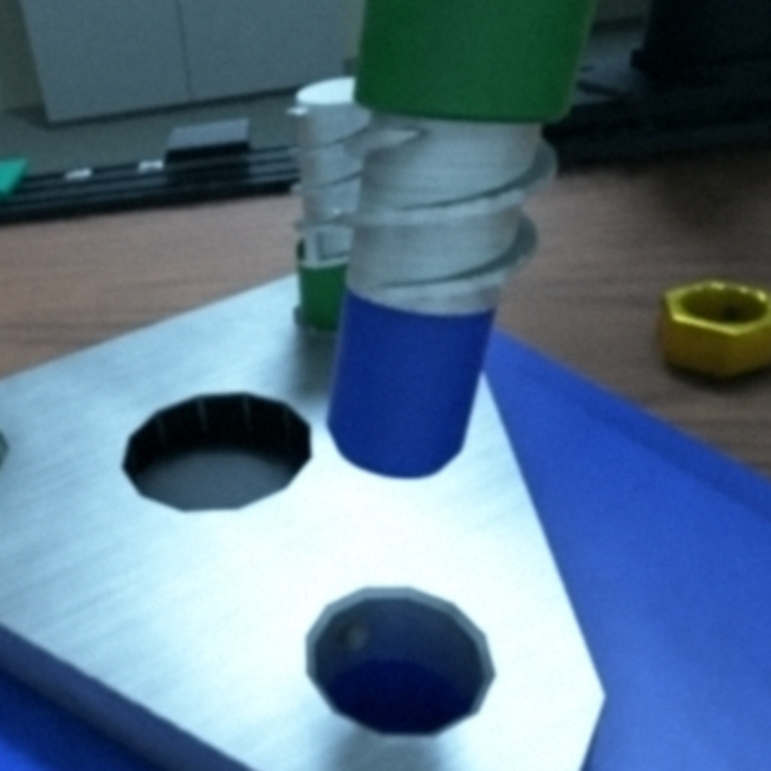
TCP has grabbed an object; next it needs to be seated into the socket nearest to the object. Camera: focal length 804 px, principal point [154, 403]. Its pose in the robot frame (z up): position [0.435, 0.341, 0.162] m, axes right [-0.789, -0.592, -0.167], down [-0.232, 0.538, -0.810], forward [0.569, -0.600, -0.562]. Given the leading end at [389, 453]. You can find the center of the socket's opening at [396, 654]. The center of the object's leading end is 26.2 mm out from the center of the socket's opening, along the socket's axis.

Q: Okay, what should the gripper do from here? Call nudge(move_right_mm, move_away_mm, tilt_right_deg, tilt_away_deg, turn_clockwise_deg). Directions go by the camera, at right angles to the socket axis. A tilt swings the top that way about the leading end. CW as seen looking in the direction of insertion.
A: nudge(0.8, -8.7, -9, -11, 0)
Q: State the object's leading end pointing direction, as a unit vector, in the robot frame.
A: [0.07, 0.24, -0.97]
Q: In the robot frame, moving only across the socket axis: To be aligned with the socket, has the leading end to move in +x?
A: No
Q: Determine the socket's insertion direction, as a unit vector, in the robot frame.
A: [0.00, 0.00, -1.00]
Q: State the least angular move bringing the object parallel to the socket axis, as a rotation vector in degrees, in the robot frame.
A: [-14, 4, 0]
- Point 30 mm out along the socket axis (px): [396, 477]
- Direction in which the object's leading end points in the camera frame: [-0.04, 0.89, 0.45]
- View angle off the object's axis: 62°
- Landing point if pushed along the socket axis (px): [390, 601]
